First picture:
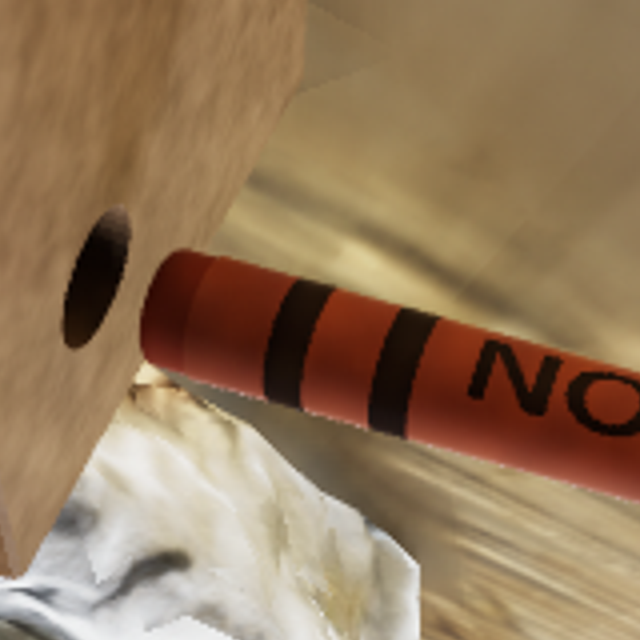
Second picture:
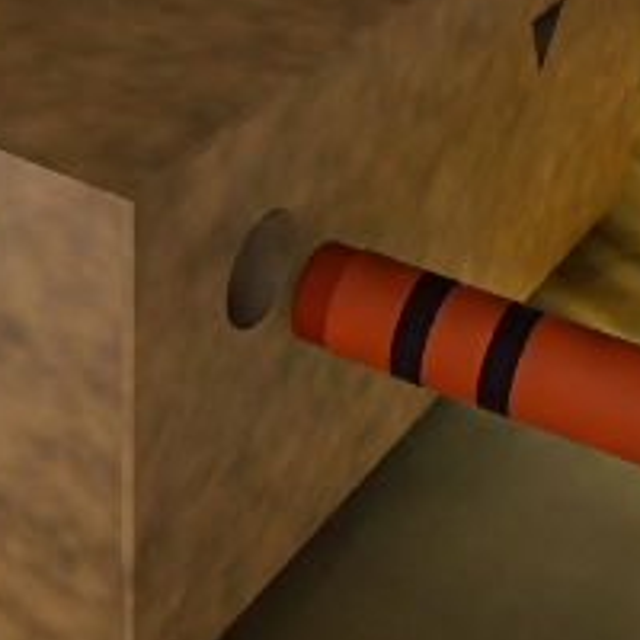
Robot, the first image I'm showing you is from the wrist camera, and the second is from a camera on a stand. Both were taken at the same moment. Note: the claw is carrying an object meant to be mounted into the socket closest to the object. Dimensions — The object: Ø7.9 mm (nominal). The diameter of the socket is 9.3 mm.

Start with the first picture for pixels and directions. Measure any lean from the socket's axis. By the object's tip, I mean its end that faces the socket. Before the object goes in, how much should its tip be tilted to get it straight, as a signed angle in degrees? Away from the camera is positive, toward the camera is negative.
-3°

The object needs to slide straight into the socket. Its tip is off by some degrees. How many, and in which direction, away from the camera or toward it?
3 degrees, away from the camera.
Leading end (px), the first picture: (161, 305)
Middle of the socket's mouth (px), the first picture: (97, 277)
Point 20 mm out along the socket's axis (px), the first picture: (412, 384)
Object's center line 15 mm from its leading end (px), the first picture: (399, 371)
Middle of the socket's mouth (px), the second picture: (262, 269)
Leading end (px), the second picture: (310, 288)
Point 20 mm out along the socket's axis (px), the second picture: (512, 368)
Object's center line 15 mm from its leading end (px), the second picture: (506, 357)
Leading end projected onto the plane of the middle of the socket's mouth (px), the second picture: (260, 268)
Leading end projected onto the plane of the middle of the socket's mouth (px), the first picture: (95, 282)

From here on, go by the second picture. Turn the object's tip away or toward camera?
away

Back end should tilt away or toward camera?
toward
